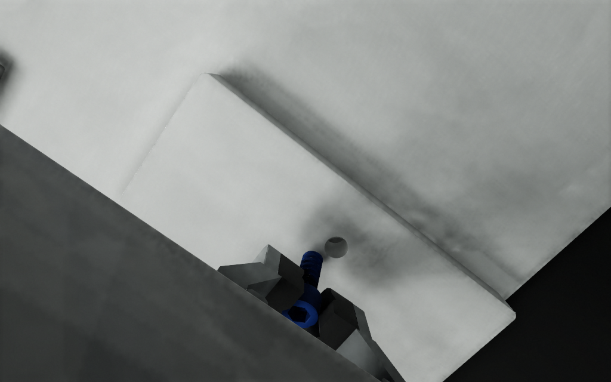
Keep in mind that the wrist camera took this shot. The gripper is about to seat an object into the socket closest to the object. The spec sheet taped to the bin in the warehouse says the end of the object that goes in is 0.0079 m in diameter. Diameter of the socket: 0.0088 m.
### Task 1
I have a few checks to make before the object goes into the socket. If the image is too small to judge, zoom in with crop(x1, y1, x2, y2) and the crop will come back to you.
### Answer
crop(260, 230, 370, 340)
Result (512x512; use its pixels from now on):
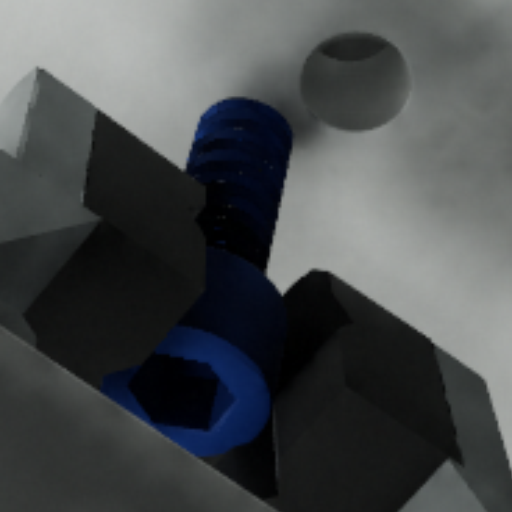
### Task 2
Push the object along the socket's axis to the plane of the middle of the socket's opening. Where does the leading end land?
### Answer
[246, 120]
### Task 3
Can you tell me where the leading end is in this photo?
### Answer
[245, 132]
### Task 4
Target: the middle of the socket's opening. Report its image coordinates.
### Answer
[356, 83]
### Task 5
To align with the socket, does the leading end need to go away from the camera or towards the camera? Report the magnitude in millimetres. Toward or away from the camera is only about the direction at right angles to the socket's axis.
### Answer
3.3 mm towards
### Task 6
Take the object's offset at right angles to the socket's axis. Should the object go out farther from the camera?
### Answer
No
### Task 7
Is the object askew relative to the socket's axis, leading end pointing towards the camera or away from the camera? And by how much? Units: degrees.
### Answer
11 degrees towards
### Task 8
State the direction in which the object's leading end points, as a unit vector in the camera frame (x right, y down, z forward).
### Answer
[0.17, -0.46, 0.87]
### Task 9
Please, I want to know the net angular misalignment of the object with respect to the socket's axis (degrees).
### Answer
14
